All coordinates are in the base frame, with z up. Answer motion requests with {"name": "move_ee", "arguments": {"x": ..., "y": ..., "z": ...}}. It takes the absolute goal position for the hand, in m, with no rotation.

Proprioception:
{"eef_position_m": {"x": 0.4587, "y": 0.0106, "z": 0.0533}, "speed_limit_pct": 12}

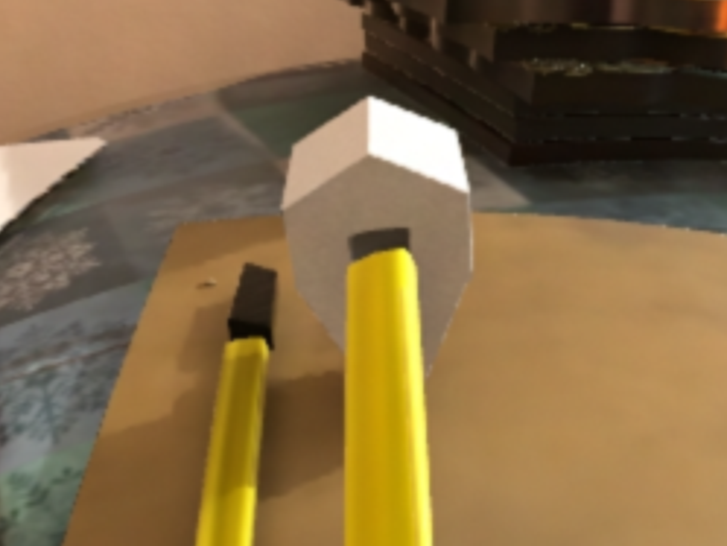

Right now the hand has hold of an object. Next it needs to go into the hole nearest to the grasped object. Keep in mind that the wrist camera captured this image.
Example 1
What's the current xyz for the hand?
{"x": 0.4587, "y": 0.0106, "z": 0.0533}

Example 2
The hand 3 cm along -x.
{"name": "move_ee", "arguments": {"x": 0.4287, "y": 0.0106, "z": 0.0533}}
